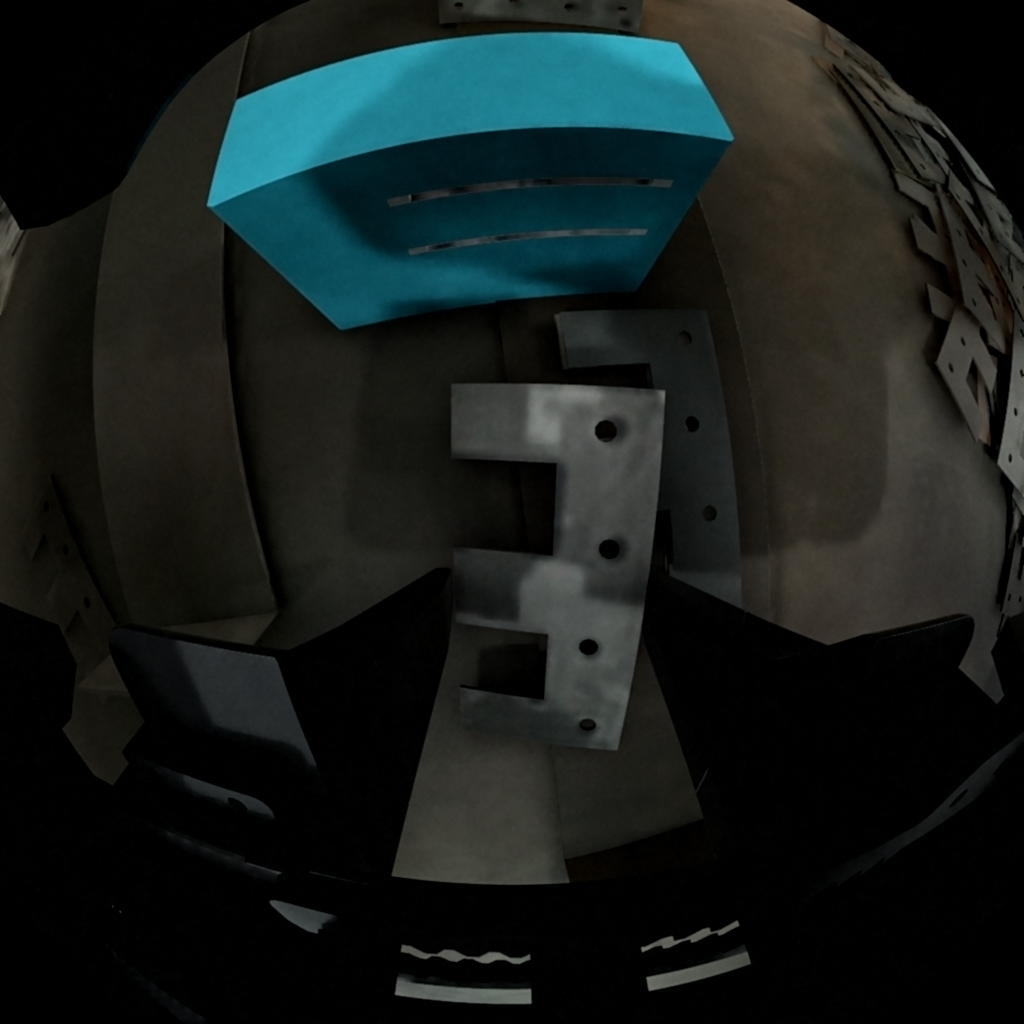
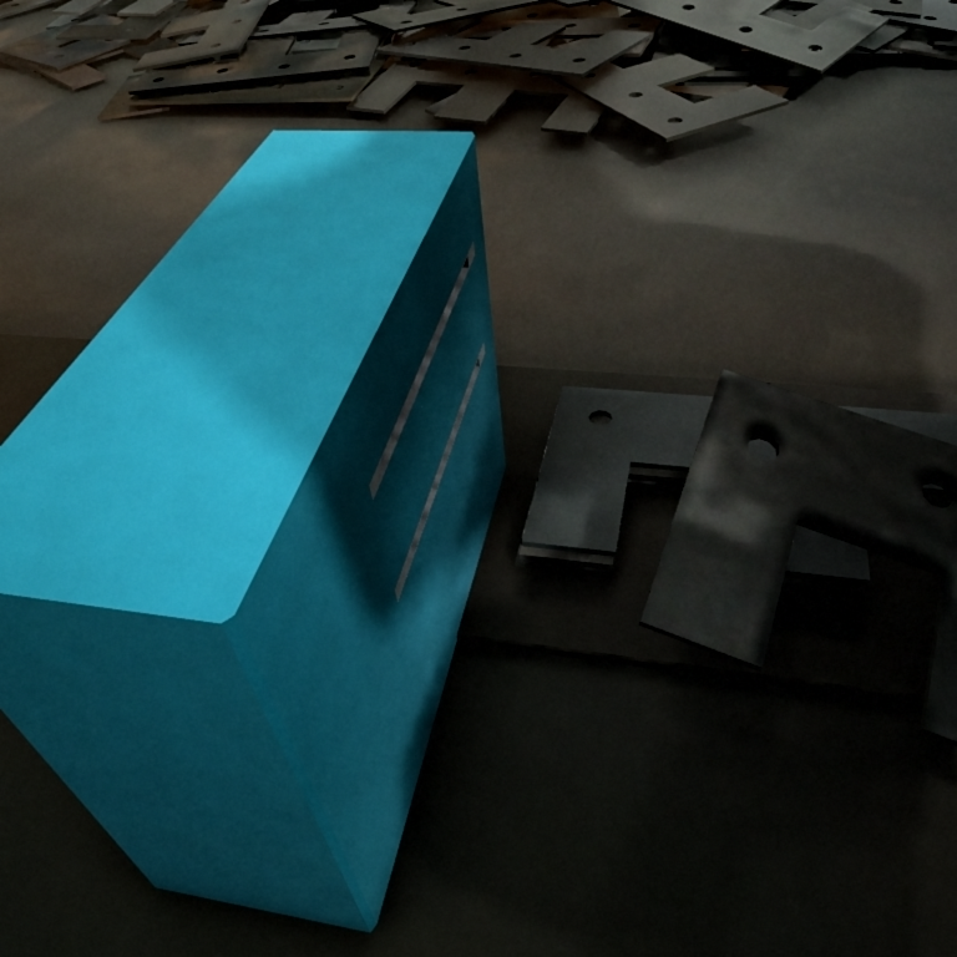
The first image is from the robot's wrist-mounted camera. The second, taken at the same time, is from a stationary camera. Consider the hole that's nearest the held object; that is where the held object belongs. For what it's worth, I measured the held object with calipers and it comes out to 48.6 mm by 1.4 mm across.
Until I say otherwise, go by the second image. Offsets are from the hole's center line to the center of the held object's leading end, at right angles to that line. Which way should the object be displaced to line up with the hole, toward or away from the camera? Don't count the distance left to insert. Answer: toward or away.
toward
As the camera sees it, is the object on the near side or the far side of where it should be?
the far side
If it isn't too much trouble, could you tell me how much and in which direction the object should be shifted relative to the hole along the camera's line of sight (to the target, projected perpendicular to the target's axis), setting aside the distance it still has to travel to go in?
2.5 mm toward the camera
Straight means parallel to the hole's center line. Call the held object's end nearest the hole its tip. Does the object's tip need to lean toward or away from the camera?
It needs to lean away from the camera.
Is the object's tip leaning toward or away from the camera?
It's leaning toward the camera.
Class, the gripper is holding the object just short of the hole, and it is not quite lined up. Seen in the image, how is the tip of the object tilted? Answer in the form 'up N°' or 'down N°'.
up 14.7°
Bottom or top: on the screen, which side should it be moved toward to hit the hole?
top
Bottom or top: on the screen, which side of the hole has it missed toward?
bottom
